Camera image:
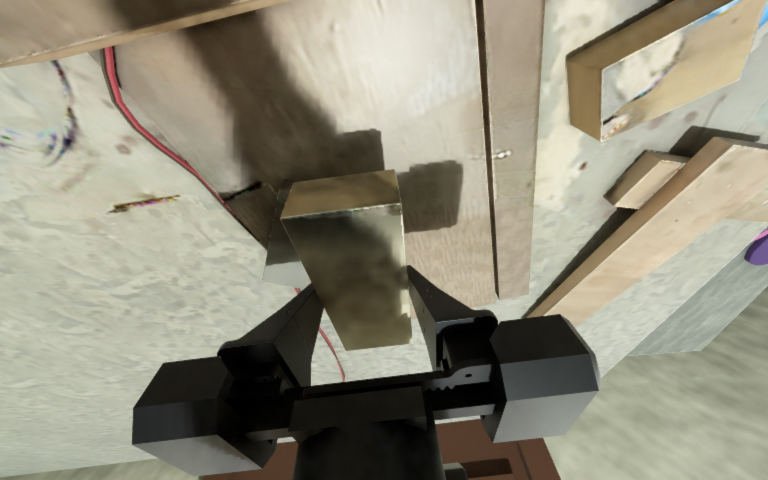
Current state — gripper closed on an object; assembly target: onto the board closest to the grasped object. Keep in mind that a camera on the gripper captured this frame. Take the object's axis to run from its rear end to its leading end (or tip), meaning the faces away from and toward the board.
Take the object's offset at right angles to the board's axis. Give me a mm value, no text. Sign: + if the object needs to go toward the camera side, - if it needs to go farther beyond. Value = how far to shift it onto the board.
-9.7

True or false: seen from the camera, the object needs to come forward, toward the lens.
False

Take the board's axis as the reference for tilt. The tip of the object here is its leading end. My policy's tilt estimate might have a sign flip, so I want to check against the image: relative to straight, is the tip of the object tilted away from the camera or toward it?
The tip is tilted toward the camera.

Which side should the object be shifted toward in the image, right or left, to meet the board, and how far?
Right, 9.8 mm

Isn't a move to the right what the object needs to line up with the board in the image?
Yes
